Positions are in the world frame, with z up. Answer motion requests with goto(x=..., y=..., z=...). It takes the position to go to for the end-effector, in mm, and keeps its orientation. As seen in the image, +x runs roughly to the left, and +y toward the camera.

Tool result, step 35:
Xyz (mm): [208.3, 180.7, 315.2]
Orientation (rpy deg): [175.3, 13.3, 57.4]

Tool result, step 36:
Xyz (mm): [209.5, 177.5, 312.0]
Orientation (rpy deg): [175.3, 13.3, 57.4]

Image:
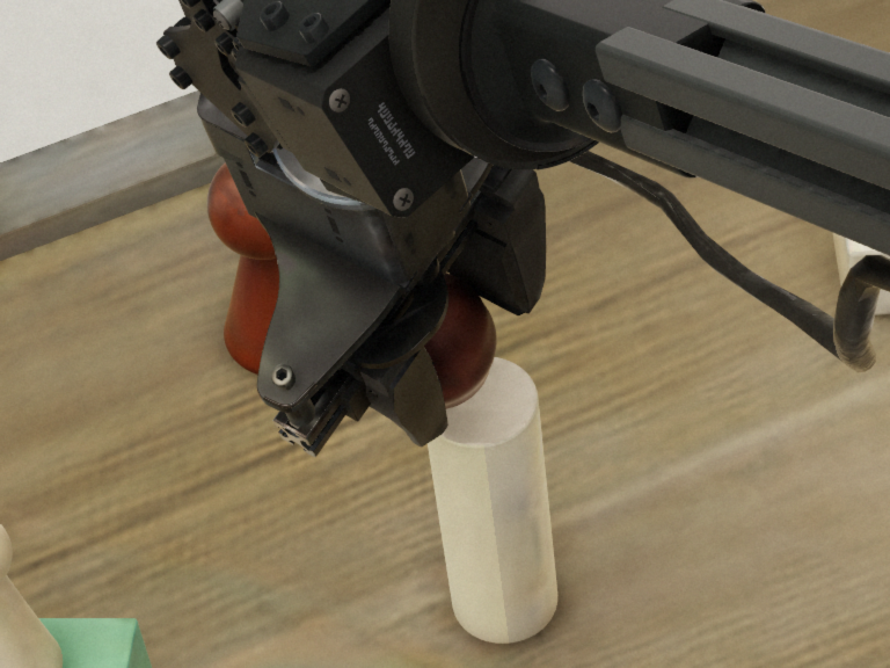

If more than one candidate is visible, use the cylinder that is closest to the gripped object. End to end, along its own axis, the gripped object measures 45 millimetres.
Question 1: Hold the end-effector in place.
goto(x=209.5, y=177.5, z=312.0)

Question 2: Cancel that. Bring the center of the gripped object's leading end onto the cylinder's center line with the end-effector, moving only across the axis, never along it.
goto(x=200.8, y=178.5, z=312.0)

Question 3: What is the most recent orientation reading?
[175.3, 13.3, 57.4]

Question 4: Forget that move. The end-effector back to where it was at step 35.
goto(x=208.3, y=180.7, z=315.2)
